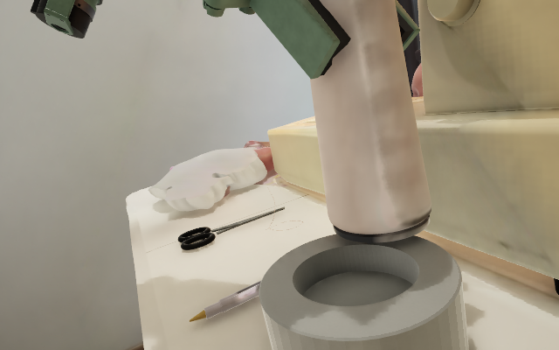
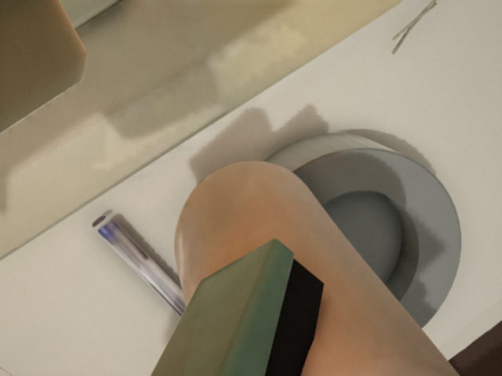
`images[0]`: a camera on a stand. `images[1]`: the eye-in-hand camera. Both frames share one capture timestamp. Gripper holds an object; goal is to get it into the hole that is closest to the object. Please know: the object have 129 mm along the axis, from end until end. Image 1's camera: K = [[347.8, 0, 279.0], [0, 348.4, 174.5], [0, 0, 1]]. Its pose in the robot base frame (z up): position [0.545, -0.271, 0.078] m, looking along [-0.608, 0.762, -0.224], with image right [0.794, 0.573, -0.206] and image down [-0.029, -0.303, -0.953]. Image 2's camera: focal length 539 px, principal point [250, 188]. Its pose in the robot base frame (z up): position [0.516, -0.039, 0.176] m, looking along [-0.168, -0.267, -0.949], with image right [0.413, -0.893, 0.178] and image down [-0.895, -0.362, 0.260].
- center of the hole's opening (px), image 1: [352, 270]
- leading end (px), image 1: [380, 223]
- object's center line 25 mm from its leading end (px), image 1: [373, 182]
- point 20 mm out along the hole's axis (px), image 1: [345, 231]
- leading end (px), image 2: [245, 231]
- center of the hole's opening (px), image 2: [355, 261]
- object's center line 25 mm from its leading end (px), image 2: [258, 257]
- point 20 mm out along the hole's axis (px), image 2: [375, 284]
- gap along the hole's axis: 0.28 cm
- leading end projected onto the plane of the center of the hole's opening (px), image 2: [244, 228]
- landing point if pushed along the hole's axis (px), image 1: [380, 228]
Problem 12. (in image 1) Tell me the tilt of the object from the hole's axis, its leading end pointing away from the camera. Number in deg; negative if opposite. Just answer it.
0
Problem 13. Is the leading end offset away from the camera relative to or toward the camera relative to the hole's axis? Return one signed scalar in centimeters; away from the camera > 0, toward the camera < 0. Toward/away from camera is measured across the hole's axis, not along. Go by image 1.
4.34
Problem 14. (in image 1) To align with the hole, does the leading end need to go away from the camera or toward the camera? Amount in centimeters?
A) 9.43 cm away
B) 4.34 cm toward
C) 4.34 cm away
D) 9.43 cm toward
B
